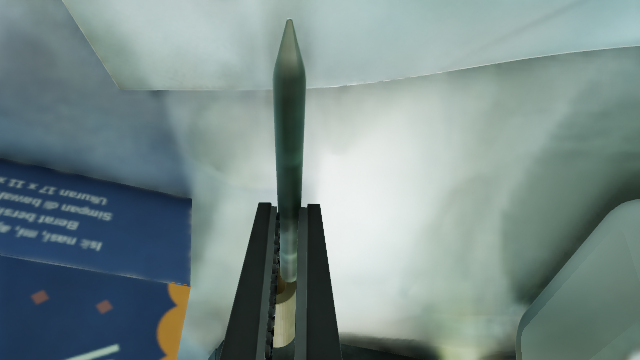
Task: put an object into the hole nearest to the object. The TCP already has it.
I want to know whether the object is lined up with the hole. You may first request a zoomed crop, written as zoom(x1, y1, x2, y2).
zoom(230, 220, 330, 320)
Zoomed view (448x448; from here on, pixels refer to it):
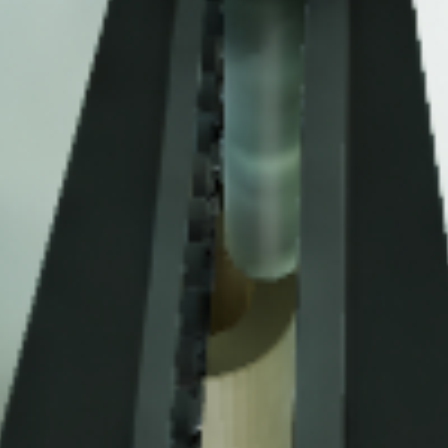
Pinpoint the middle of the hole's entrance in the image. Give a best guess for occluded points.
(202, 290)
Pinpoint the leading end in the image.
(266, 246)
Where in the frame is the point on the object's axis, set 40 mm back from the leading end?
(267, 72)
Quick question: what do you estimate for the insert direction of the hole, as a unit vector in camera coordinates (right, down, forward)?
[-0.04, 0.68, 0.74]
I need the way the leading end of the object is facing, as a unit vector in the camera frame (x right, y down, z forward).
[-0.06, 0.55, 0.84]
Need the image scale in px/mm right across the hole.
9.9
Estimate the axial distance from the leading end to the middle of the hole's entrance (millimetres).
0.9 mm
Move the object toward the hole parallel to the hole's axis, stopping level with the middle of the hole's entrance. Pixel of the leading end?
(266, 250)
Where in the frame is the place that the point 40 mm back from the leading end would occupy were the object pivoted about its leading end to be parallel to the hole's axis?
(263, 9)
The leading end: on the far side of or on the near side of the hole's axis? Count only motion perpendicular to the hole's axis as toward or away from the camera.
far side
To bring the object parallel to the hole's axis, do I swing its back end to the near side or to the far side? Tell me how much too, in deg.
far side, 9.3 deg
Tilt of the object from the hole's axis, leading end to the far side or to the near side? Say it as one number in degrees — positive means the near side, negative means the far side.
-9.3
